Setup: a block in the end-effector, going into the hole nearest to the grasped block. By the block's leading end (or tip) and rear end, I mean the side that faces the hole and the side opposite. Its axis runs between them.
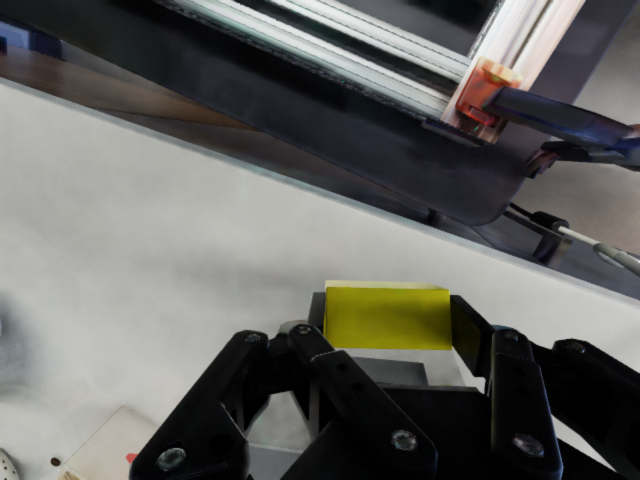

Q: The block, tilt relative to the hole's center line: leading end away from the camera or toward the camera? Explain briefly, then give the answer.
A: If it were straight, the block would be seen about 56° from end-on
It's seen about 73° from end-on
Its rear end leans 73 - 56 = 17° away from the camera, so its leading end points toward the camera
Answer: Toward
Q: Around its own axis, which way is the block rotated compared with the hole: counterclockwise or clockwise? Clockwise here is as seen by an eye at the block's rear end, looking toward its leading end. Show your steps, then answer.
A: Across its leading end, its midline runs from (324, 338) to (441, 342)
Matched to the hole, that would run from (325, 336) to (444, 345)
So it's rolled about 9° counterclockwise
Answer: Counterclockwise
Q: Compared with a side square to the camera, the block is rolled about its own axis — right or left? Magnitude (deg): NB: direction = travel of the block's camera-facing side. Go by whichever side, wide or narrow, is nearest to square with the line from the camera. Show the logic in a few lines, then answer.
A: Across its leading end, its midline runs from (324, 338) to (441, 342)
Square to the camera, that would run from (325, 335) to (444, 345)
So it's rolled about 11° right
Answer: Right, 11°
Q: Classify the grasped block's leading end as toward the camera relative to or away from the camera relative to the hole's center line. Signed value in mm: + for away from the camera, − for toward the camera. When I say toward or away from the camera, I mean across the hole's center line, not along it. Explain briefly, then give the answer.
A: Leading end at (383, 340), hole at (372, 374)
Gap along the axis ≈ 31.6 mm
Pushed straight in, it lands at (381, 390)
Its miss has a component of 14.3 px toward the camera
Scale that way ≈ 1.25 px/mm
Offset = 14.3 / 1.25 = 11.4 mm
Answer: -11.4
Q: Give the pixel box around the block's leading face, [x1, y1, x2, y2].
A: [324, 331, 453, 351]
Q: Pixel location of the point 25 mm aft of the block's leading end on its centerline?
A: (383, 292)
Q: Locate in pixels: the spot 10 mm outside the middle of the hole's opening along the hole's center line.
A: (372, 360)
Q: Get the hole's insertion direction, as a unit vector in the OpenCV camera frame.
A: [0.03, 0.96, 0.28]
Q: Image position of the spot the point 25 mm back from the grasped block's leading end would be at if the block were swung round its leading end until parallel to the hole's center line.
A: (384, 297)
